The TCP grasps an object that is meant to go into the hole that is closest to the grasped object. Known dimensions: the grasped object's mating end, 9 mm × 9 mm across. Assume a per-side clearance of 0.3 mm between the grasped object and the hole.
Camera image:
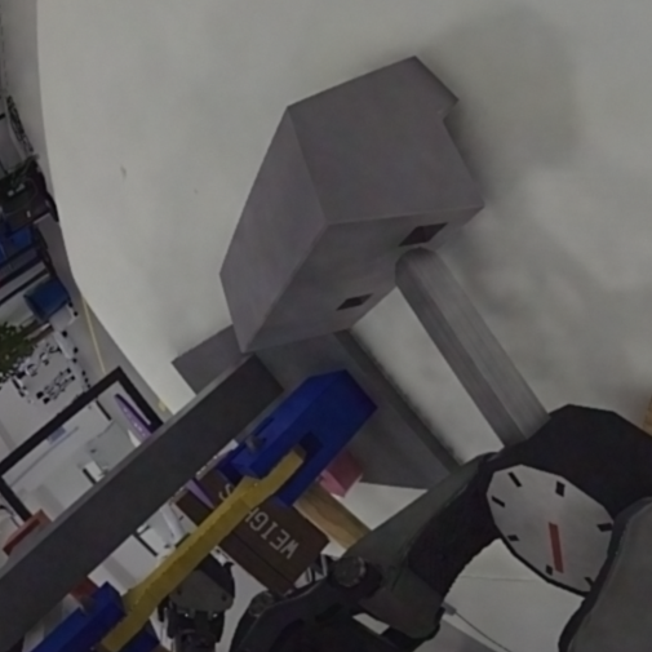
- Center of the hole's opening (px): [422, 234]
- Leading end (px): [407, 254]
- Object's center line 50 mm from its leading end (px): [528, 433]
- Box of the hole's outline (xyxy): [397, 222, 448, 246]
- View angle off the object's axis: 75°
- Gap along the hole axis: 2.9 mm
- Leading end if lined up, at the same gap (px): [427, 245]
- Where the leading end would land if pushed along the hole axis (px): [402, 243]
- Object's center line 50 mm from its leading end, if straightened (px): [495, 452]
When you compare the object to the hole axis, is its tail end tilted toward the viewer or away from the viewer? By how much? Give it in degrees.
Away, 2°
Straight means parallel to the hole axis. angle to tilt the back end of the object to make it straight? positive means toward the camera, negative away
+2°
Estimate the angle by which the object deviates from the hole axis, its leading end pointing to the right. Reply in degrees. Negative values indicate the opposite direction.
-10
